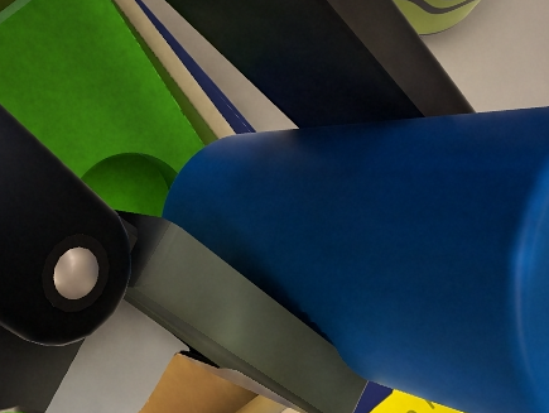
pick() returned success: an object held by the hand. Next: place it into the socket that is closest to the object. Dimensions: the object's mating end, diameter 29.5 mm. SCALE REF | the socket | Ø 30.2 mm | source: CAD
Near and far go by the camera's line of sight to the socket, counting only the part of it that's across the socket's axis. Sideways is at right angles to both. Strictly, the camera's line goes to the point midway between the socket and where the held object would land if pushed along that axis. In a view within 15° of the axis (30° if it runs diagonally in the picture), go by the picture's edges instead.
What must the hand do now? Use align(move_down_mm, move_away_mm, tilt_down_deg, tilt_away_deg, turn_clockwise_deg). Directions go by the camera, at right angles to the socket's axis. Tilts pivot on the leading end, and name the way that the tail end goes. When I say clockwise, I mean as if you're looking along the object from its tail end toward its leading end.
align(6.0, 6.8, 8, -2, 0)
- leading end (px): [244, 234]
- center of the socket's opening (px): [131, 220]
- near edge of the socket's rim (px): [71, 194]
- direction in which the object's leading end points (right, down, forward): [-0.44, -0.11, 0.89]
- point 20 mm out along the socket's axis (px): [164, 237]
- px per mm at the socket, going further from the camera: 4.2
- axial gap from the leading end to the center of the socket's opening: 61 mm
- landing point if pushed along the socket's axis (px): [115, 183]
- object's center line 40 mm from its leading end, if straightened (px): [424, 304]
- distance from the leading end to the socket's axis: 9 mm
